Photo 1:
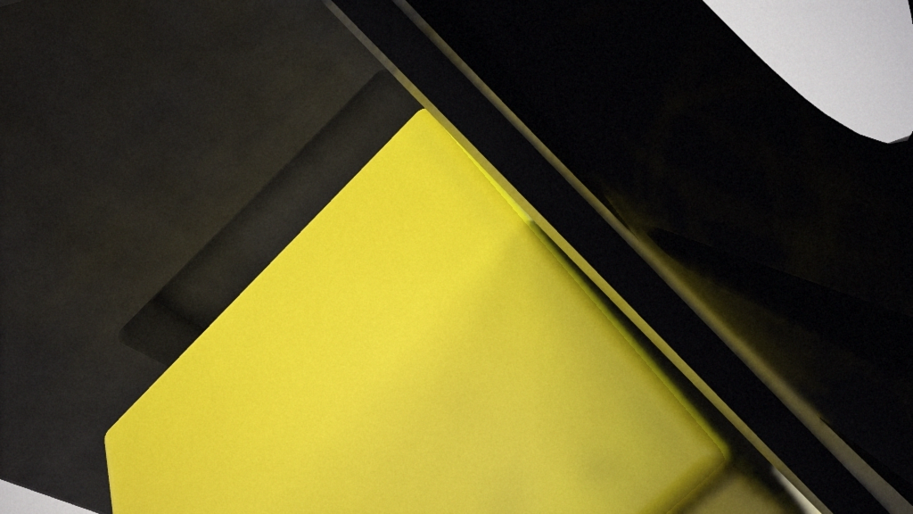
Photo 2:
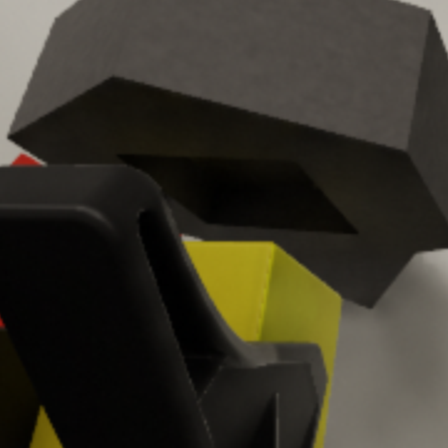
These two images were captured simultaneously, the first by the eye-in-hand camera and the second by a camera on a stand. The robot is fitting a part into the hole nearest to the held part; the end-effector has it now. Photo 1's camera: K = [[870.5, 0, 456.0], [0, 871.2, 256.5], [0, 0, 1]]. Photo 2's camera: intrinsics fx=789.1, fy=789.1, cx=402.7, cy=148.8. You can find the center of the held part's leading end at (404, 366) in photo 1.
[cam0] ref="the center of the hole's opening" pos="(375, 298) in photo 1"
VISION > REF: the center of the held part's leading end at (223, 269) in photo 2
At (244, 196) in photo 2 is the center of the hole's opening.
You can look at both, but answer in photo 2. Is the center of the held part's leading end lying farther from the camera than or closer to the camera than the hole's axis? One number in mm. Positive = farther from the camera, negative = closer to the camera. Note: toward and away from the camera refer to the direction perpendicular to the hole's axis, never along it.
-8
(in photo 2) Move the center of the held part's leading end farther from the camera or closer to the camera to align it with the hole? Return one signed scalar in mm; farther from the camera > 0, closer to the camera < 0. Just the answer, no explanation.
8
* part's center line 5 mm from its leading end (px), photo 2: (219, 288)
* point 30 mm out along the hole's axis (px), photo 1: (439, 449)
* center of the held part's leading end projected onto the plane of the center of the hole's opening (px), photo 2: (244, 186)
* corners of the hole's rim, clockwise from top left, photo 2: (112, 153), (295, 160), (360, 234), (206, 224)
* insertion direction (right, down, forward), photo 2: [0.16, -0.90, 0.41]
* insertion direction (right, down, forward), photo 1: [-0.32, -0.57, 0.75]
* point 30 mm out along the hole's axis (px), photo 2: (217, 302)
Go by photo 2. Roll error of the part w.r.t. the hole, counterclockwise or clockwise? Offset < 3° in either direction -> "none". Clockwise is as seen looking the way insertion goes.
none
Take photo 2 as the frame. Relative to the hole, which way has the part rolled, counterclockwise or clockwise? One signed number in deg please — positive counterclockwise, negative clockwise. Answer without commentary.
-1
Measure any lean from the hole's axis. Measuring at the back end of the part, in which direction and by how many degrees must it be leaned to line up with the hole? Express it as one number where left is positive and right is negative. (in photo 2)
+4°
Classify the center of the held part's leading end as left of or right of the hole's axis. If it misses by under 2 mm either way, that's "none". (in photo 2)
none
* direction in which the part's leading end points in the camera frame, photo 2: [0.09, -0.91, 0.41]
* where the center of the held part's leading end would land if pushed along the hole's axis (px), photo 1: (358, 257)
